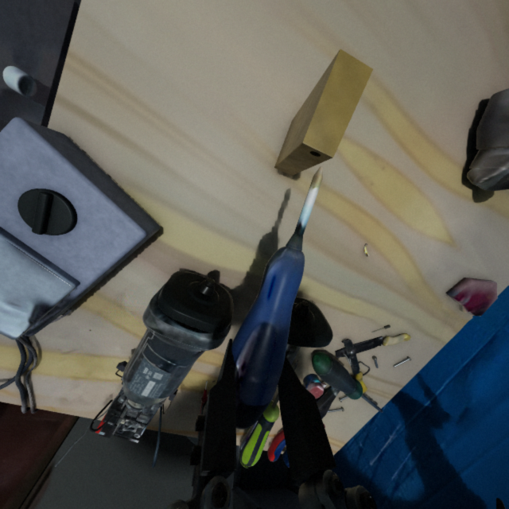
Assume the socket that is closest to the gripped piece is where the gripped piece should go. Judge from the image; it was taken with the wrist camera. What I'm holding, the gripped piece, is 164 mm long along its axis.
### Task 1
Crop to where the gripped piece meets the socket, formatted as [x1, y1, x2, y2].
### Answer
[260, 120, 360, 220]
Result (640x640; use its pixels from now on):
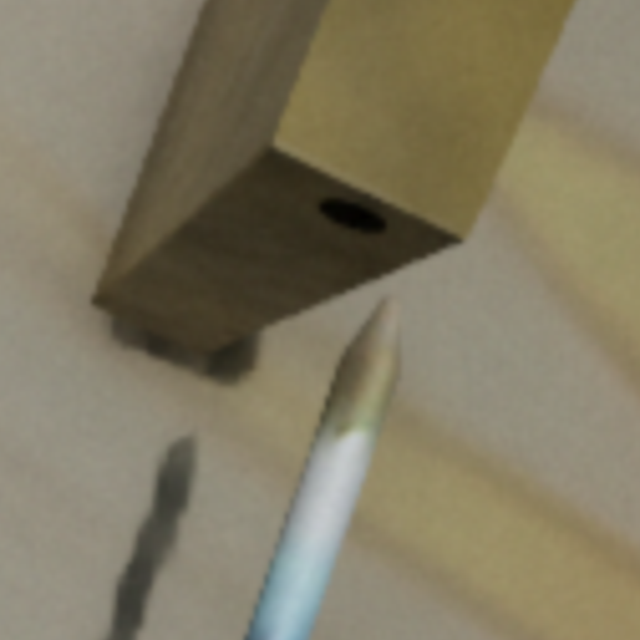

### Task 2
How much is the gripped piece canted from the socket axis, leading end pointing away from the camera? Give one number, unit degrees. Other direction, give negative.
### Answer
8

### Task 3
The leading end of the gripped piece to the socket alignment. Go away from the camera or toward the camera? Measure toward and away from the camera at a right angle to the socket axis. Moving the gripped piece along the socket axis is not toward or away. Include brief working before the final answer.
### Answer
Leading end at [393, 298], socket at [352, 216]
Gap along the axis ≈ 7.8 mm
Pushed straight in, it lands at [432, 209]
Its miss has a component of 32.6 px toward the camera
Scale that way ≈ 4.19 px/mm
Offset = 32.6 / 4.19 = 7.8 mm
Answer: away

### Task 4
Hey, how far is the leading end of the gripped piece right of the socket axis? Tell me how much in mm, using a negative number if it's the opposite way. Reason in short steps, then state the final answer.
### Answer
Leading end at [393, 298], socket at [352, 216]
Gap along the axis ≈ 7.8 mm
Pushed straight in, it lands at [432, 209]
Its miss has a component of 70.4 px right
Scale that way ≈ 10.88 px/mm
Offset = 70.4 / 10.88 = 6.5 mm
Answer: 6.5

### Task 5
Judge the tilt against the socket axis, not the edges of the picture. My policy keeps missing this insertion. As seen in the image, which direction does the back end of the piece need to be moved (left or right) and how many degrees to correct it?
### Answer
Left, 6 degrees

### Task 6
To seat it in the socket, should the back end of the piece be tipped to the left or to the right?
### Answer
left

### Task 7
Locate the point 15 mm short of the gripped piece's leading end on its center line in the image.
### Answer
[340, 461]

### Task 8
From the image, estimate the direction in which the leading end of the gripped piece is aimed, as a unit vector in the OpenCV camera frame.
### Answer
[0.28, -0.95, -0.11]

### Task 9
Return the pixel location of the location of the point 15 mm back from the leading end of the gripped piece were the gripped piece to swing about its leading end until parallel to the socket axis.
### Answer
[321, 461]

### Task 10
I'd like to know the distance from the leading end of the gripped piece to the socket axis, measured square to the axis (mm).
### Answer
10.1
